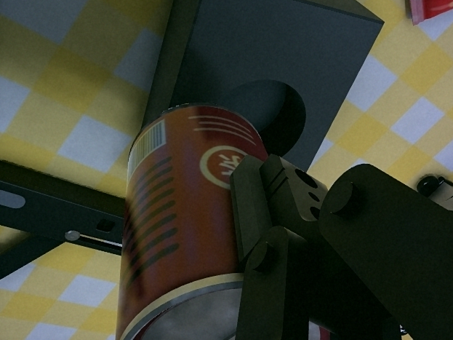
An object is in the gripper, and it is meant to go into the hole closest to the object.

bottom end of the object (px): x=197, y=163
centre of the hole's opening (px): x=255, y=128
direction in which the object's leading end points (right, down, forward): [-0.15, -0.52, 0.84]
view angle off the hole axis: 40°
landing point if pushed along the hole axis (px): x=178, y=109
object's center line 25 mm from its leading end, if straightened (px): x=214, y=209
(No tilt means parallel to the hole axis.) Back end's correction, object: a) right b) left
a
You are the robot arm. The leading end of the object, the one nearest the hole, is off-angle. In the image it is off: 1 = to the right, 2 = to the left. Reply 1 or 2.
1
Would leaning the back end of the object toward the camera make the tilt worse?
Yes
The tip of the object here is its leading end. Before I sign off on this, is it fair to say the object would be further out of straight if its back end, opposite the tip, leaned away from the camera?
No
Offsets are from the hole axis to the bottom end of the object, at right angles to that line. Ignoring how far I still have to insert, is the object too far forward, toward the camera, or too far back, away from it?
It's too far forward.
